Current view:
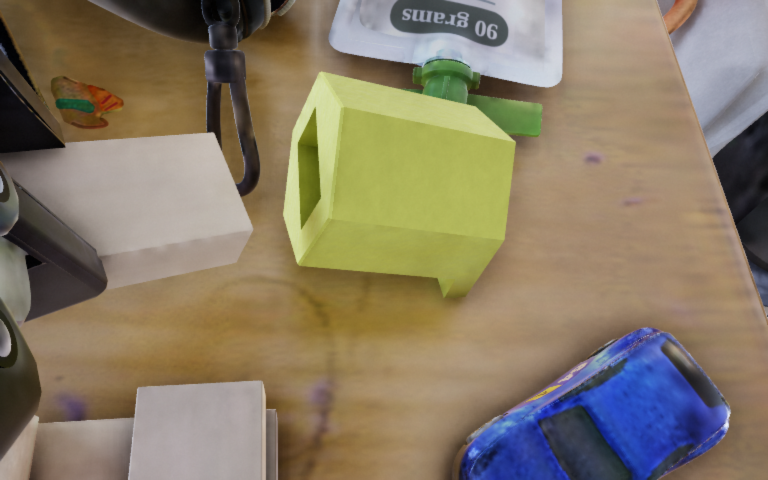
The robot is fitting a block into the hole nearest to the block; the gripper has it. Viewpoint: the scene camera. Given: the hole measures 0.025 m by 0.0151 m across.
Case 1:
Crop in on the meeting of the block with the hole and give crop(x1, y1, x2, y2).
crop(20, 0, 430, 410)
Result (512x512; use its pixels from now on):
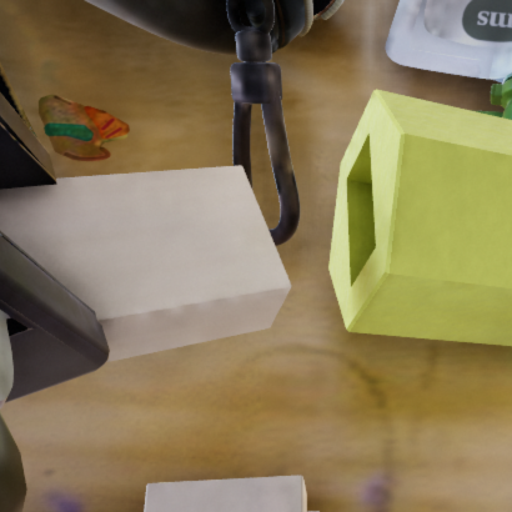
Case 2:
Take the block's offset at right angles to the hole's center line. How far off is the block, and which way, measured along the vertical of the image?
9.1 mm toward the bottom
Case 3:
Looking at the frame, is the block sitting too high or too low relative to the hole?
Too low
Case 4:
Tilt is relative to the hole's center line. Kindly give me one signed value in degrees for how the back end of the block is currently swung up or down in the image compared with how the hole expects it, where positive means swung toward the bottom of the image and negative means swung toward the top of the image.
+14.1°
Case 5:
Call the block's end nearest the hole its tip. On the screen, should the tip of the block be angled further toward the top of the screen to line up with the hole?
No
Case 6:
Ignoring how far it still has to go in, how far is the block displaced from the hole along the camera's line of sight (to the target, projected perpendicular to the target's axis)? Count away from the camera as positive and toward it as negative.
-6.2 mm
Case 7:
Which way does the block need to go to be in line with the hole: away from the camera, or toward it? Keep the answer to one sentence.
It needs to go away from the camera.
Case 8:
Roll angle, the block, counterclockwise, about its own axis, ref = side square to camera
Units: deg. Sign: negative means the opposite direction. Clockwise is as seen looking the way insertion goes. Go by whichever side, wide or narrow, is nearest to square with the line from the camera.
30.7
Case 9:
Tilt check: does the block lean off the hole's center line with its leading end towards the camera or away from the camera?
Away
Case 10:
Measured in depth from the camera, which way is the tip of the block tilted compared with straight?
Away from the camera
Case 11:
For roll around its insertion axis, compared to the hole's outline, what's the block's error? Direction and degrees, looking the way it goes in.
Counterclockwise 2.9°
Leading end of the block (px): [256, 247]
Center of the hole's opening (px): [359, 210]
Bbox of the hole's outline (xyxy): [346, 132, 375, 288]
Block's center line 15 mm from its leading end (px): [165, 260]
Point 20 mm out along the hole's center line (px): [250, 193]
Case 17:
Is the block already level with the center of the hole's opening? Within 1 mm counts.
No
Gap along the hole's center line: 18.6 mm
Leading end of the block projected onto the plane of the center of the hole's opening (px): [362, 261]
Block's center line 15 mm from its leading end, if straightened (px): [161, 235]
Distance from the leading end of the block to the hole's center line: 11.0 mm
